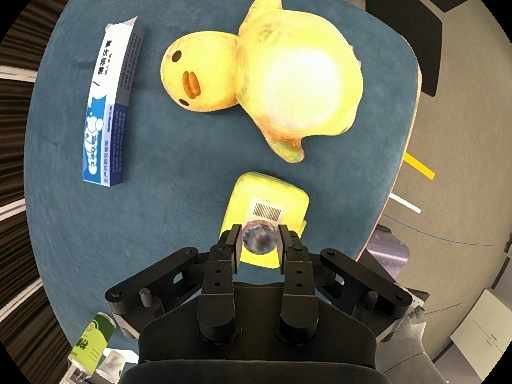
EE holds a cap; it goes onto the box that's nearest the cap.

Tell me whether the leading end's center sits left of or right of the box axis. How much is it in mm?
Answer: left, 2.2 mm
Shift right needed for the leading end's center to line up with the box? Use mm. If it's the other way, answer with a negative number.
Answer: +2.2
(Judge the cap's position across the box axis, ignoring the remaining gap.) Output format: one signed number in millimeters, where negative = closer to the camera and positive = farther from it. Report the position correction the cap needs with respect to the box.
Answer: 6.3
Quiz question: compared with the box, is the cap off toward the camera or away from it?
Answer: Toward it
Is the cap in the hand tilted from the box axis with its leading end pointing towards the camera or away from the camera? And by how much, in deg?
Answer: towards, 4 degrees
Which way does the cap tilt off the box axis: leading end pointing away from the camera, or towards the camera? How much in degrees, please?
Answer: towards, 4 degrees
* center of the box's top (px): (261,227)
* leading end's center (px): (259,235)
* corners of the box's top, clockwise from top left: (243,181), (305,201), (277,266), (221,250)
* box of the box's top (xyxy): [221, 181, 305, 266]
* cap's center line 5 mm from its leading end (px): (259,238)
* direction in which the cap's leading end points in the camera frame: [0.03, -0.30, 0.95]
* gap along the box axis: 29.1 mm
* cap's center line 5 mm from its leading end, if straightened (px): (259,238)
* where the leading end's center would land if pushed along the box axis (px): (259,221)
